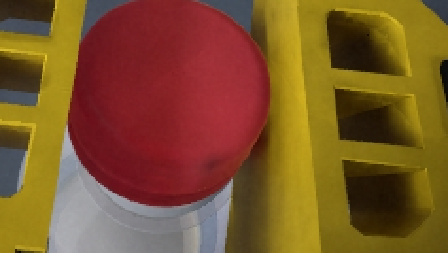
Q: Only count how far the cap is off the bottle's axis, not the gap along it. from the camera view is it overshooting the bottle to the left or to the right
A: to the left

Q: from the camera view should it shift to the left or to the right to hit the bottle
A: to the right

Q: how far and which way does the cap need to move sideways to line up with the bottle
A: 1.7 mm right

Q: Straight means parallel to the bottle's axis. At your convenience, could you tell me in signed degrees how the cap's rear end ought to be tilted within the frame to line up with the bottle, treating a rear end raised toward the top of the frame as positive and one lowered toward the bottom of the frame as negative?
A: -14.9°

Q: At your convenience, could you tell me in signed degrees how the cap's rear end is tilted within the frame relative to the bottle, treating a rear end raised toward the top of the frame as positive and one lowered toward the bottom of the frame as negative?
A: +14.9°

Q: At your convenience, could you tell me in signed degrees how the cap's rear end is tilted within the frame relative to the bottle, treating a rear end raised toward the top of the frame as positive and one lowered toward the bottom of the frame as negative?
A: +14.9°

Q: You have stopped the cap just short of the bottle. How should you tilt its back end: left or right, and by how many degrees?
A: Left, 4.8°
